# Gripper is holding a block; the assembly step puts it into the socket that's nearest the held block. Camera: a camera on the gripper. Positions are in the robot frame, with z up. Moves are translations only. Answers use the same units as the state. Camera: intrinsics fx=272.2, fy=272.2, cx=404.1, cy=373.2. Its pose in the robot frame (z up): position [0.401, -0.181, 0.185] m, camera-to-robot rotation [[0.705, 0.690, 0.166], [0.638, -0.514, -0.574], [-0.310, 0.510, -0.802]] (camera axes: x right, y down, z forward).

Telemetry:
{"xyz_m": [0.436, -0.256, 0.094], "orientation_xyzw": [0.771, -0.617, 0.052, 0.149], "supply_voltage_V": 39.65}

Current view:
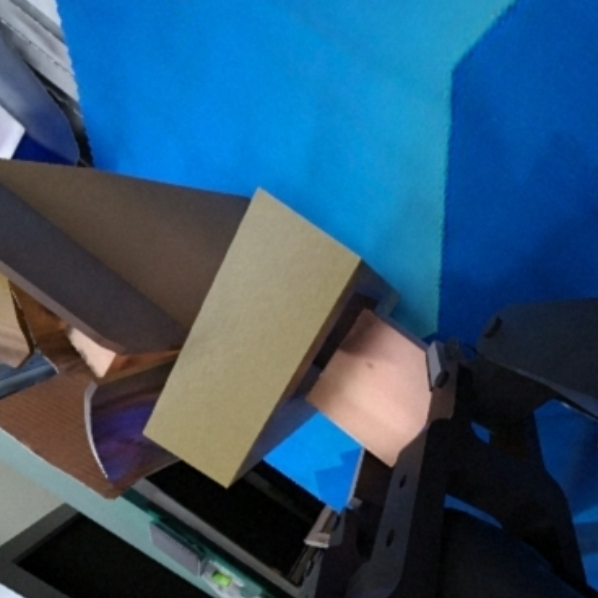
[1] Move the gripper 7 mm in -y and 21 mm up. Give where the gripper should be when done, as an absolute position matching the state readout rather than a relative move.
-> [0.436, -0.263, 0.115]
